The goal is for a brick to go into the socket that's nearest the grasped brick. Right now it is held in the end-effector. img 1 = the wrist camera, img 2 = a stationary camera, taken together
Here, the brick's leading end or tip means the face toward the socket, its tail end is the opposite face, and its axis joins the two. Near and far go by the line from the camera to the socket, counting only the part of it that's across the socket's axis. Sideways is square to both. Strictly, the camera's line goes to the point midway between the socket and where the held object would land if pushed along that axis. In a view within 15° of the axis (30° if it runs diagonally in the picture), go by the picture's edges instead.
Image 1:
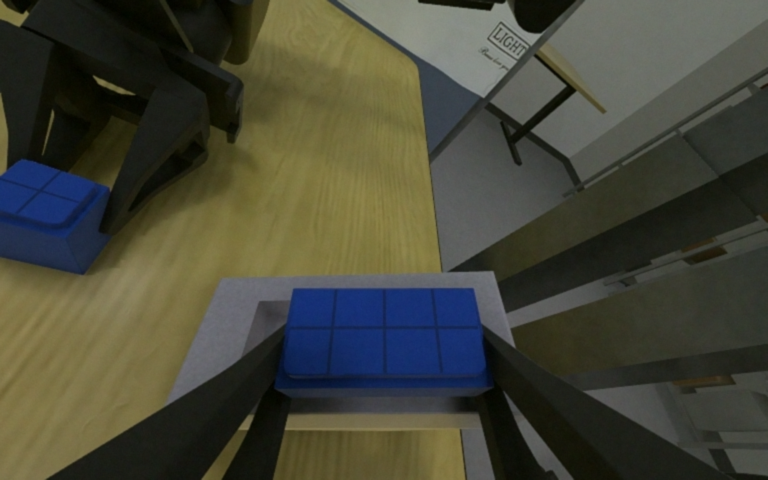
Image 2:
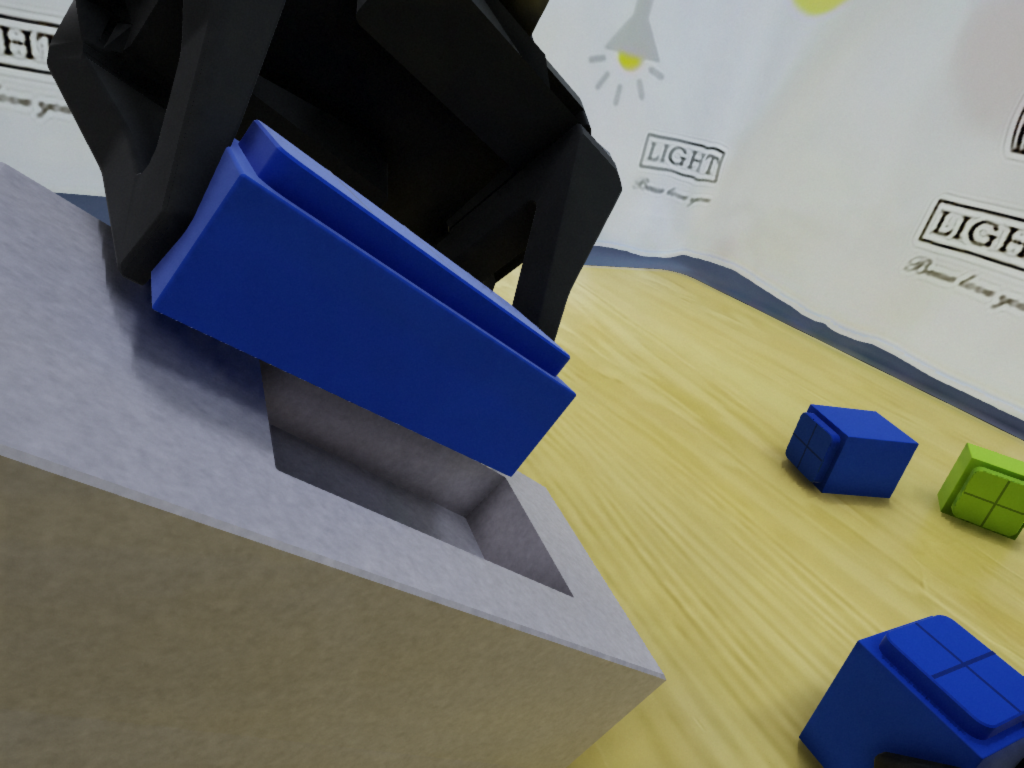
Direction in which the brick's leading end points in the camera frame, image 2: [-0.61, 0.78, 0.13]
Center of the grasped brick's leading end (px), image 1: (383, 349)

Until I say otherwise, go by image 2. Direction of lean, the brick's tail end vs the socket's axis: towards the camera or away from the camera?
Away
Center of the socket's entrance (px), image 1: (327, 338)
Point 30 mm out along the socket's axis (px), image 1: (310, 303)
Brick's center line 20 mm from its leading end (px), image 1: (384, 332)

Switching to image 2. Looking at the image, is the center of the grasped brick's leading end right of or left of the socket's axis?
Left

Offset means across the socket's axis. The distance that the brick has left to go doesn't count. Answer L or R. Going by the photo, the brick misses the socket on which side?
L
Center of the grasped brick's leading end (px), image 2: (344, 363)
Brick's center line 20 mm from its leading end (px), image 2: (414, 267)
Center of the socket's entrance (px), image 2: (426, 474)

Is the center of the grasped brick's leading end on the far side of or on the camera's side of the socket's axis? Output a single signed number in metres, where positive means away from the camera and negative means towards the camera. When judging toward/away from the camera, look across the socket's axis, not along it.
-0.0073

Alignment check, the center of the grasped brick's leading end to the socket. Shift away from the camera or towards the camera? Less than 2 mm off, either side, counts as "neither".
Away
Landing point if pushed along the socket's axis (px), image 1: (384, 356)
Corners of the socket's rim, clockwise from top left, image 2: (255, 332), (505, 477), (574, 598), (275, 469)
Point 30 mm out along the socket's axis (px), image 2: (538, 358)
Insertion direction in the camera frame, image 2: [-0.69, 0.71, 0.16]
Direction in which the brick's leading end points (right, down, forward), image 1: [-0.01, 0.58, 0.81]
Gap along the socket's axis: 0.0077 m
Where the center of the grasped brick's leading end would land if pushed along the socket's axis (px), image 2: (315, 396)

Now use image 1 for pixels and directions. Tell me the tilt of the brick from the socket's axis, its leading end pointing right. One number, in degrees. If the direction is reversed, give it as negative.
-1.5

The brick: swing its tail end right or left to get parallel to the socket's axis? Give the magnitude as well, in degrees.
Left, 1.5 degrees

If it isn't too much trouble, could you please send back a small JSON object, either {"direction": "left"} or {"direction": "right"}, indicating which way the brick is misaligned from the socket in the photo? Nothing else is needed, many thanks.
{"direction": "right"}

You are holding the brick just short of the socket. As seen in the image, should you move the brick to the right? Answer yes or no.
No
